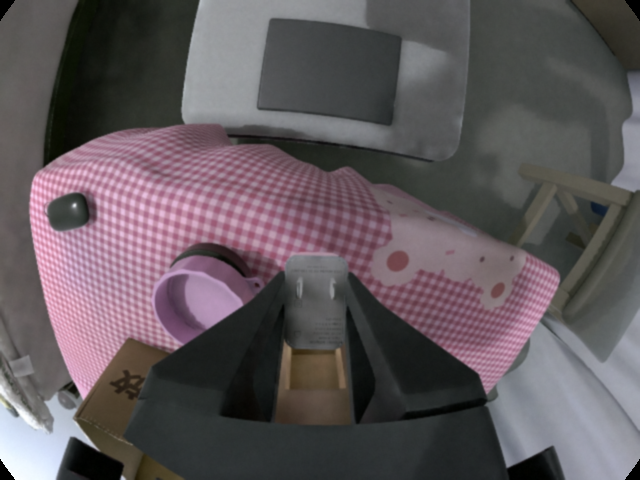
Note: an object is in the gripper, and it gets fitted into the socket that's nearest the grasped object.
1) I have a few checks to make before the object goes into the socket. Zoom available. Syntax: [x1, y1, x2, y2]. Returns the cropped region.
[200, 210, 400, 410]
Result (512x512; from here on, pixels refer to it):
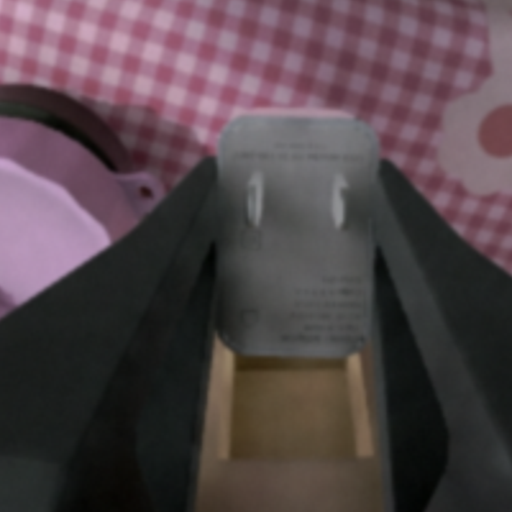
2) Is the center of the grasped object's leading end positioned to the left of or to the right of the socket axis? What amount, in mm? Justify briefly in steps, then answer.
Leading end at x=293, y=315, socket at x=292, y=372
Gap along the axis ≈ 16.3 mm
Pushed straight in, it lands at x=293, y=371
Its miss has a component of 0.9 px to the right
Scale that way ≈ 4.76 px/mm
Offset = 0.9 / 4.76 = 0.2 mm
Answer: 0.2 mm right
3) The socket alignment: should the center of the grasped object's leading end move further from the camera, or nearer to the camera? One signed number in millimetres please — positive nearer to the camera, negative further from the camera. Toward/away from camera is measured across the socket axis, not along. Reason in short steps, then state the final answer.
Leading end at x=293, y=315, socket at x=292, y=372
Gap along the axis ≈ 16.3 mm
Pushed straight in, it lands at x=293, y=371
Its miss has a component of 0.3 px further from the camera
Scale that way ≈ 3.32 px/mm
Offset = 0.3 / 3.32 = 0.1 mm
Answer: 0.1
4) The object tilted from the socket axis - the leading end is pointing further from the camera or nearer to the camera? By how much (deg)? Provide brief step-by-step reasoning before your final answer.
If it were straight, the object would be seen about 49° from end-on
It's seen about 71° from end-on
Its rear end leans 71 - 49 = 22° further from the camera, so its leading end points nearer to the camera
Answer: 22 deg nearer
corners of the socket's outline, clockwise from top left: x=228, y=302, x=351, y=301, x=374, y=456, x=217, y=459
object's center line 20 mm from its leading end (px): x=296, y=217
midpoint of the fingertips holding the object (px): x=296, y=184
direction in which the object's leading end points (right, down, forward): [-0.03, 1.00, -0.02]
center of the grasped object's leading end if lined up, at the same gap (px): x=292, y=315
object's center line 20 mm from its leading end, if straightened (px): x=293, y=232
